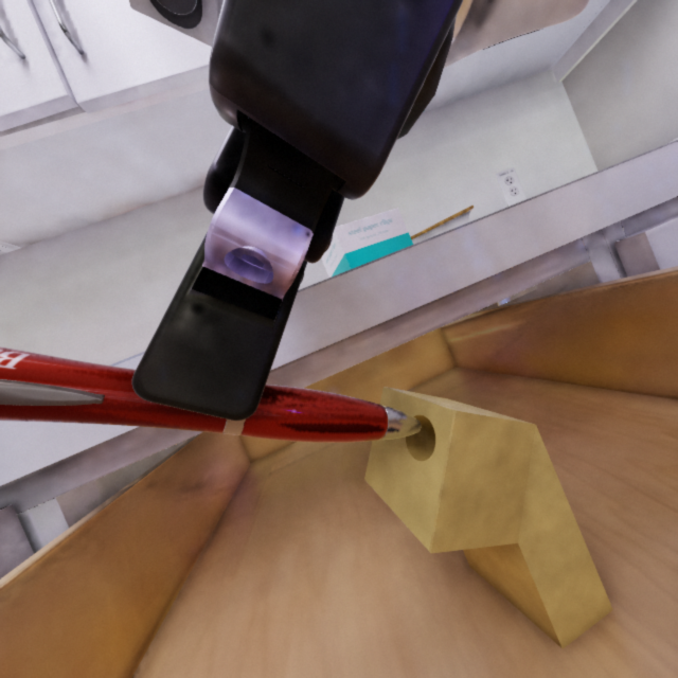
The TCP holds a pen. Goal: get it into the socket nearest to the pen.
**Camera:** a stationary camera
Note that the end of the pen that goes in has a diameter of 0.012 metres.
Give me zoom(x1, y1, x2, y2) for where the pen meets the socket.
zoom(260, 340, 440, 520)
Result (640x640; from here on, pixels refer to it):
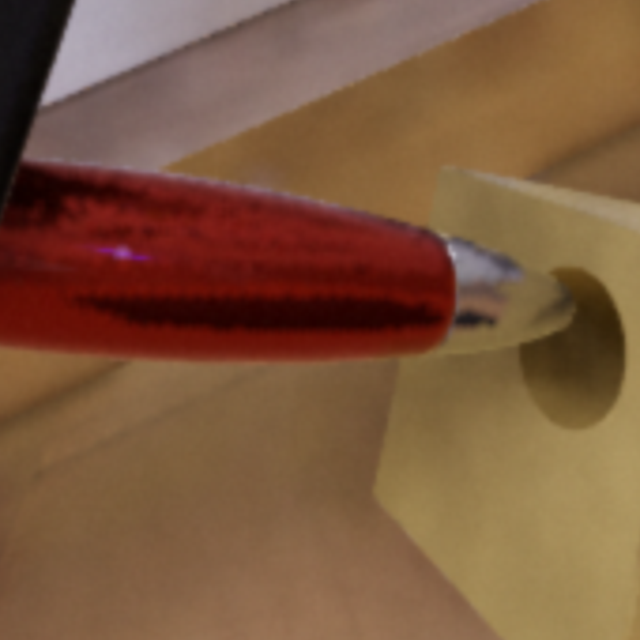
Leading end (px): (562, 305)
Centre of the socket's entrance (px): (568, 345)
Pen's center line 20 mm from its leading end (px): (371, 286)
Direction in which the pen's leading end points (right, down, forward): [0.90, 0.22, 0.39]
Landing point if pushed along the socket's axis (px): (572, 306)
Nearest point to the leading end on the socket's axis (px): (557, 344)
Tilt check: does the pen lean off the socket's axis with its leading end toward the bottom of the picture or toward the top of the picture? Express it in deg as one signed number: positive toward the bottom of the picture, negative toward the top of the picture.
-1
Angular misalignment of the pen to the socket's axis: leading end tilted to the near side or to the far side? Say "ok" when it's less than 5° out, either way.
ok
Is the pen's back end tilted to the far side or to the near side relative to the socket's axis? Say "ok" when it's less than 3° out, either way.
ok
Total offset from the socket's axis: 3 mm
